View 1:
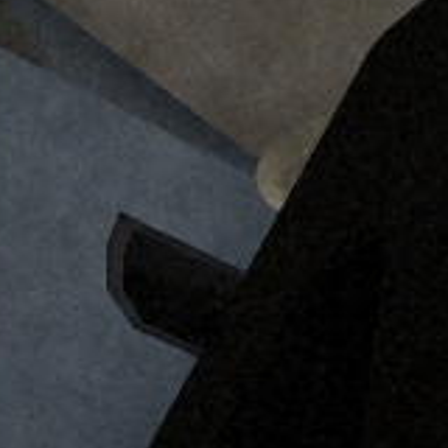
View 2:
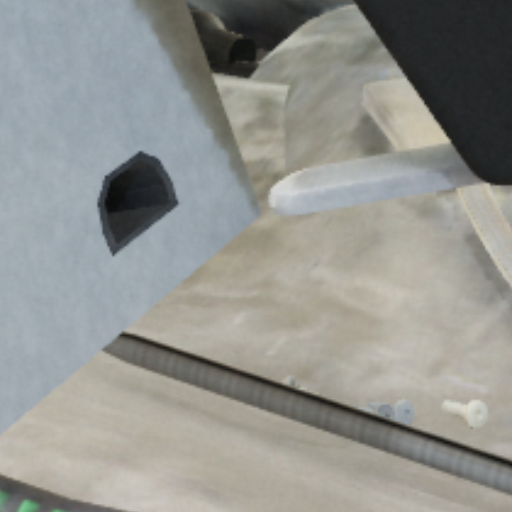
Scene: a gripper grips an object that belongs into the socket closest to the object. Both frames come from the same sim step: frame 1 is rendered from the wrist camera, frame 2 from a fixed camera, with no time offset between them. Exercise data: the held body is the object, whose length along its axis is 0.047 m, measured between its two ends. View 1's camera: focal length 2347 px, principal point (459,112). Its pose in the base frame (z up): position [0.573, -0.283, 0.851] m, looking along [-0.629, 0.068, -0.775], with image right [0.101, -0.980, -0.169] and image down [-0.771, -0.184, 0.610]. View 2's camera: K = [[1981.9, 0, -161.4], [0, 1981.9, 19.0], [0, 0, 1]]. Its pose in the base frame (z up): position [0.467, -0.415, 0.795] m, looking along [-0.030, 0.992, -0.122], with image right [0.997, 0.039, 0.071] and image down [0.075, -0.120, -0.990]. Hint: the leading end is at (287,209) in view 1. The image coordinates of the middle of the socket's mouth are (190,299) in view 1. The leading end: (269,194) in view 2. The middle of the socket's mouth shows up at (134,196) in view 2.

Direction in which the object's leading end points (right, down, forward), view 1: [-0.53, 0.30, 0.79]
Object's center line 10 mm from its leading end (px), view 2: (395,171)
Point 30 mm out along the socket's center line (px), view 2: (496,133)
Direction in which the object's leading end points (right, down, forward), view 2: [-0.78, 0.21, 0.58]
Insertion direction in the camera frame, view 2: [-0.72, 0.20, 0.67]
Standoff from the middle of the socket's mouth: 10.6 mm
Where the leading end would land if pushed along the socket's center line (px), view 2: (153,213)
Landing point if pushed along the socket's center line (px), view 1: (175,251)
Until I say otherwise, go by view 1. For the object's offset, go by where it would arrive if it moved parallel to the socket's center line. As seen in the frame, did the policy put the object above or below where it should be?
Above
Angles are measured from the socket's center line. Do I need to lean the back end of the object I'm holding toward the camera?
No.
